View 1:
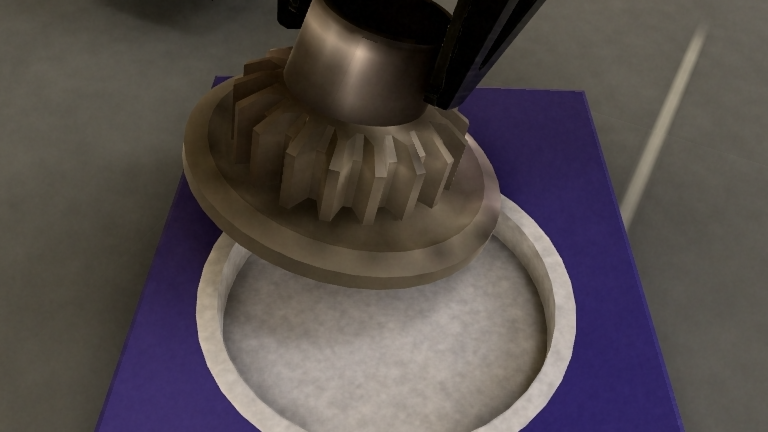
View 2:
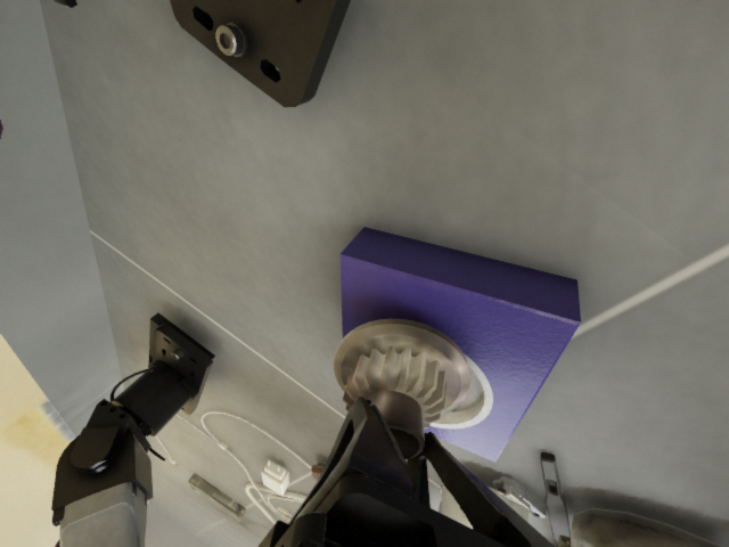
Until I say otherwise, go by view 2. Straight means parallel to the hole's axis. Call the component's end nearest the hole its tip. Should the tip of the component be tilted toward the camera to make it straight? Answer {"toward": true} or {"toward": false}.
{"toward": true}

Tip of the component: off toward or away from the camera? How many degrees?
Away, 6°

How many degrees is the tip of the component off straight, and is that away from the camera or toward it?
6°, away from the camera

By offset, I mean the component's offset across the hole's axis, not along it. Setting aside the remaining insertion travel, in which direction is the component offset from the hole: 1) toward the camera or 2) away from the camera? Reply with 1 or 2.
1

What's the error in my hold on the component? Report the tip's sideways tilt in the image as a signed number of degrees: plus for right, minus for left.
-12°

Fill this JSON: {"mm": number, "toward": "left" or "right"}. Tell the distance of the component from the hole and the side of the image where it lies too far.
{"mm": 15, "toward": "left"}

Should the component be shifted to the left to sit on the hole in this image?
No
